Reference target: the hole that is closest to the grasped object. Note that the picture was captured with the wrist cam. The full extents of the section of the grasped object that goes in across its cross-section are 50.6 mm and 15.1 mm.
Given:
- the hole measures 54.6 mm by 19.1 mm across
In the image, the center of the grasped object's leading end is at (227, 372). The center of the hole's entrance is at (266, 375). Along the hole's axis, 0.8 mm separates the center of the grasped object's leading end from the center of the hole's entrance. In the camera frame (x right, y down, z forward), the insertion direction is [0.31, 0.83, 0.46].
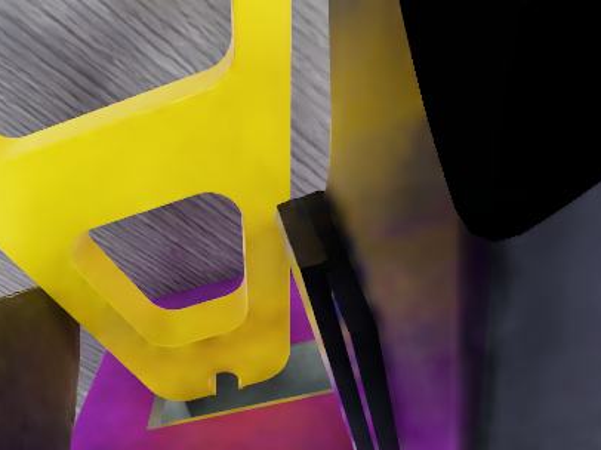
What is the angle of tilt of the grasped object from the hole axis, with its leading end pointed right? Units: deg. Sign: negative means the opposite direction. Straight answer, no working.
2
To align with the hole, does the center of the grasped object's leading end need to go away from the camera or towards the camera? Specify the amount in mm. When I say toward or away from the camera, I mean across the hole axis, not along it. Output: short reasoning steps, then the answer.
Leading end at (227, 372), hole at (266, 375)
Gap along the axis ≈ 0.8 mm
Pushed straight in, it lands at (228, 374)
Its miss has a component of 15.5 px away from the camera
Scale that way ≈ 2.39 px/mm
Offset = 15.5 / 2.39 = 6.5 mm
Final answer: towards, 6.5 mm
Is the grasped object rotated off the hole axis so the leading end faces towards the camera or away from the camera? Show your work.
If it were straight, the grasped object would be seen about 54° from end-on
It's seen about 50° from end-on
Its tail end leans 54 - 50 = 4° towards the camera, so its leading end points away from the camera
Final answer: away
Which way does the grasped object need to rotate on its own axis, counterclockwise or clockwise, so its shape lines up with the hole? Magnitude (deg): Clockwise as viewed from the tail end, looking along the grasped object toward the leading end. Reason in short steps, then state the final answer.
Across its leading end, its midline runs from (180, 384) to (276, 358)
Matched to the hole, that would run from (180, 382) to (276, 360)
So it's rolled about 3° counterclockwise
Final answer: clockwise, 3°
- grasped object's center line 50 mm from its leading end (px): (151, 206)
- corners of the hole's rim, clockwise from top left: (171, 374), (369, 329), (383, 377), (159, 424)
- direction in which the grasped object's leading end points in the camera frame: [0.32, 0.79, 0.53]
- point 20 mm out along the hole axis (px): (243, 311)
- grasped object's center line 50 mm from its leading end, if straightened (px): (156, 197)
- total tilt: 5°
